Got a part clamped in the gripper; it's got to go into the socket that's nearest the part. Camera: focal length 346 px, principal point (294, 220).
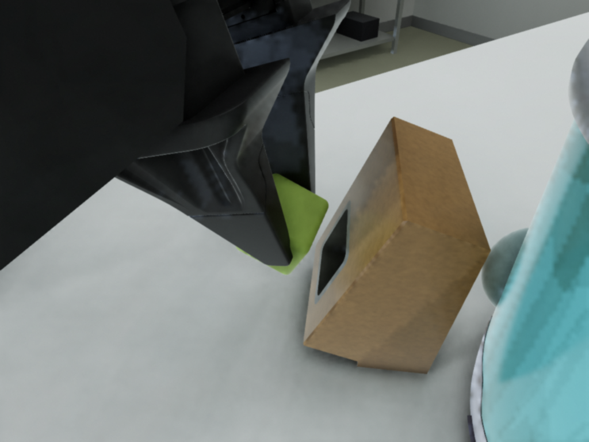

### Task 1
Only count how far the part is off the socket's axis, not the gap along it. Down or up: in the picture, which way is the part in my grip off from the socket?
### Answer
up

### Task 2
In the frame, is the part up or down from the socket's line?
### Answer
It's up from the line in the frame.

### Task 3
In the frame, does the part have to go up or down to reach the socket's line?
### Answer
It has to go down in the frame.

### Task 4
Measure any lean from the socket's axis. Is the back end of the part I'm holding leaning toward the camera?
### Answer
No.

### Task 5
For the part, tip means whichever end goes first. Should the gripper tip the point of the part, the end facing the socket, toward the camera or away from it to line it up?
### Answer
Away from it

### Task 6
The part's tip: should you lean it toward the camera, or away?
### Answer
away

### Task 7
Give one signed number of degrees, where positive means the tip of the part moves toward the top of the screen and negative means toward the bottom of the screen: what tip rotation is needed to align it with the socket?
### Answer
10
